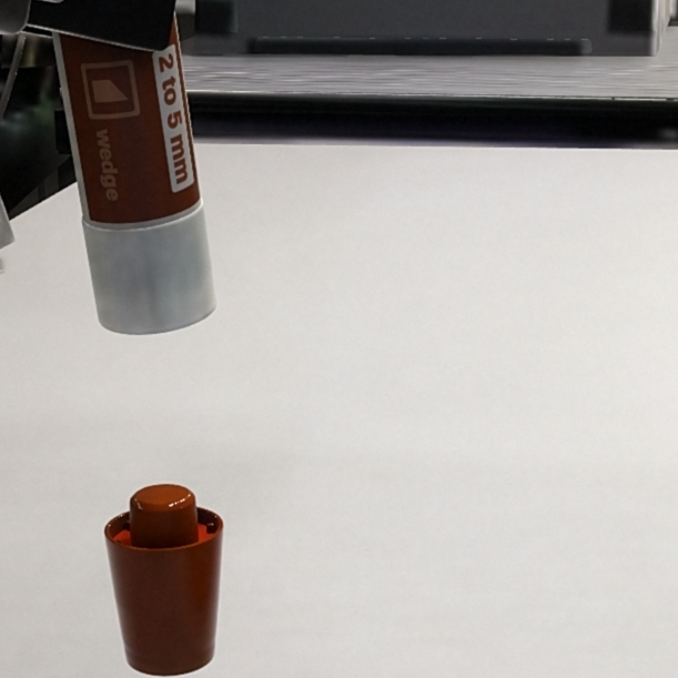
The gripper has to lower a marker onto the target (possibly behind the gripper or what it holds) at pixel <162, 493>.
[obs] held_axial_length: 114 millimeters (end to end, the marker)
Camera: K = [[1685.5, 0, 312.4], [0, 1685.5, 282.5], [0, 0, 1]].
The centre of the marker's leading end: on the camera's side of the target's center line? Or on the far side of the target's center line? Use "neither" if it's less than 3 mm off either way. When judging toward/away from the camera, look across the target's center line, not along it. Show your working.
Bottom at (158,311), target at (162,493)
Gap along the axis ≈ 30.7 mm
Pushed straight on, it lands at (166,501)
Its miss has a component of 8.6 px towards the camera
Scale that way ≈ 2.35 px/mm
Offset = 8.6 / 2.35 = 3.7 mm
So: camera's side
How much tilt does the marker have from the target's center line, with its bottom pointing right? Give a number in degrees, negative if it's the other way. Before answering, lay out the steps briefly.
Bottom at (158,311)
30 mm back along its center line: (128,121)
If it were straight, that would be at (149,114)
The difference has a component of 20.8 px left
At about 6.9 px/mm, that's 20.8 / 6.9 = 3.0 mm
Its upper end leans asin(3.0 / 30) = 6° that way, so its bottom points right
So: 6
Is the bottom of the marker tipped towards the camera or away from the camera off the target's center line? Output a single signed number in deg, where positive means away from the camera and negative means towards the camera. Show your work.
If it were straight, the marker would be seen about 75° from end-on
It's seen about 68° from end-on
Its upper end leans 75 - 68 = 7° towards the camera, so its bottom points away from the camera
So: 7
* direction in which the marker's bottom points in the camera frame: [0.11, 0.93, 0.36]
